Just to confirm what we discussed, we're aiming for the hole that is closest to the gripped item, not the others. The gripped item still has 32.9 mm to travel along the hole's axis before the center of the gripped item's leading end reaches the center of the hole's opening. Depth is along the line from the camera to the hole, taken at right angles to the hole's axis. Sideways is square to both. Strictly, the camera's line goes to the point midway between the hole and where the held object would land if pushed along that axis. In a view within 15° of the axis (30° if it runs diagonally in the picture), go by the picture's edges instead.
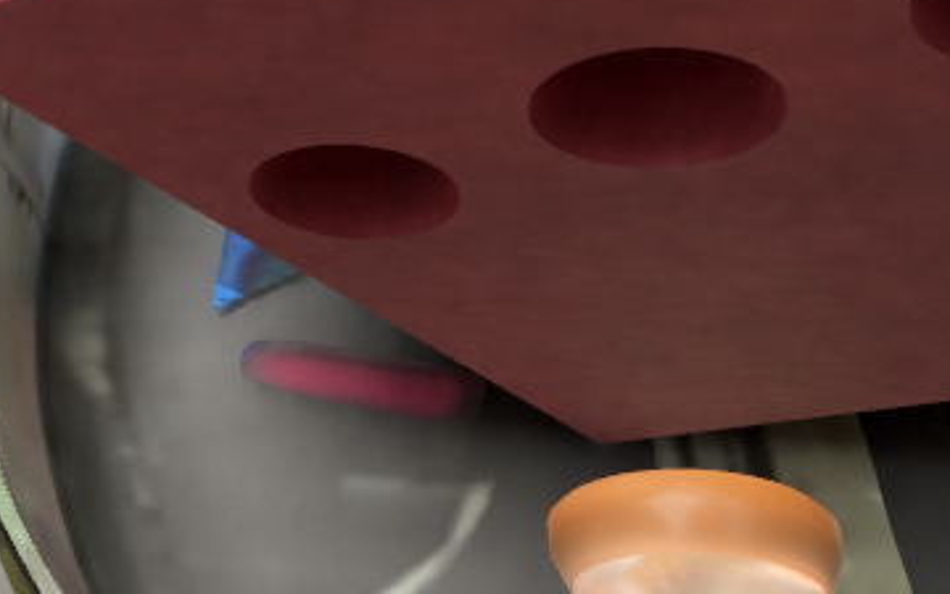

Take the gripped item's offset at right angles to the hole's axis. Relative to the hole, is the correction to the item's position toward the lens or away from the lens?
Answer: Toward the lens
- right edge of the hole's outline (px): (788, 106)
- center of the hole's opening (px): (654, 111)
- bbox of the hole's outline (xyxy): [528, 47, 788, 167]

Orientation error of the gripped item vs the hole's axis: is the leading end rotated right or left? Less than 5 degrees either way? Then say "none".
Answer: none

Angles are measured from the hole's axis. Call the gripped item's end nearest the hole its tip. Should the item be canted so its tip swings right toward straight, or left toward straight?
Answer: Right
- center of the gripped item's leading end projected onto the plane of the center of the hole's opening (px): (655, 122)
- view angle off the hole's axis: 61 degrees

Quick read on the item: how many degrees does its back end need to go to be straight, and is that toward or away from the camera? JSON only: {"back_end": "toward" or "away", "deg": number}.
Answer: {"back_end": "away", "deg": 6}
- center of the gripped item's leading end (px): (688, 520)
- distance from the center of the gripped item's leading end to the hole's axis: 1.9 mm
